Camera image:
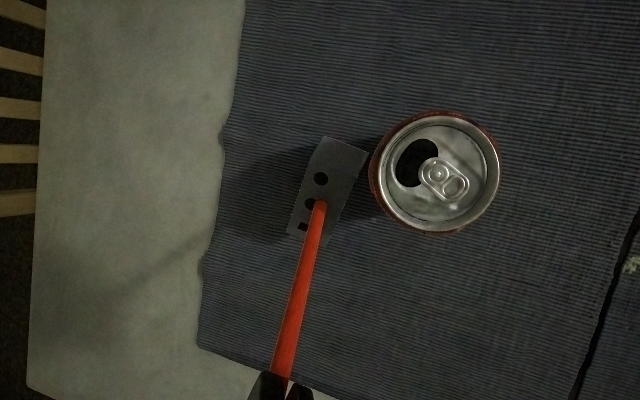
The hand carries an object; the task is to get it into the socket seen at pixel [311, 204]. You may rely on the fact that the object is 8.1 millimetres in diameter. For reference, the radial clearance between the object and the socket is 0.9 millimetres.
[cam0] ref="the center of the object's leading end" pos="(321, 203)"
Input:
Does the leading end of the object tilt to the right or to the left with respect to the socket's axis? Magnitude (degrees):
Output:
5° left
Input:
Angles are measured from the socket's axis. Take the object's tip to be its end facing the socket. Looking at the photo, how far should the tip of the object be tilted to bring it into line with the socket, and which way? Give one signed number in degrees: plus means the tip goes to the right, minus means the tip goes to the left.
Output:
5°
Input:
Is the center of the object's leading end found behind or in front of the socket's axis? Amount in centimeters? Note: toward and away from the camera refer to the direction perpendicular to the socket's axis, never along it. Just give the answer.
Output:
0.91 cm in front
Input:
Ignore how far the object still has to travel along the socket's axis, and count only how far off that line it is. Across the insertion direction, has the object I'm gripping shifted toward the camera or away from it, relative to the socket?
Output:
It has shifted toward the camera.
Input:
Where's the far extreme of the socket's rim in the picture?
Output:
(309, 209)
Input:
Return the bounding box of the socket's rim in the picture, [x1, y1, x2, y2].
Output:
[304, 198, 318, 210]
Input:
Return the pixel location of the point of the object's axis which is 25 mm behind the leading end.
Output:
(314, 228)
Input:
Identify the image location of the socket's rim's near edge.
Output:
(313, 198)
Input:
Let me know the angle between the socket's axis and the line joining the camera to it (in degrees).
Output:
36
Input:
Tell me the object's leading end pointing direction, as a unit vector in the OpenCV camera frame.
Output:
[0.14, -0.57, 0.81]
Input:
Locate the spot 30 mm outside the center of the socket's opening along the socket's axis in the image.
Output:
(299, 230)
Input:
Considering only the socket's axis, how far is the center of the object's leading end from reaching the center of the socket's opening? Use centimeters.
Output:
0.79 cm
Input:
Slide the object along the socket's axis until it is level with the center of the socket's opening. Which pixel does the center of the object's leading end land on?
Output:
(323, 197)
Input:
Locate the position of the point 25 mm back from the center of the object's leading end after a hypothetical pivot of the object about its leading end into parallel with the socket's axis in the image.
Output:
(311, 226)
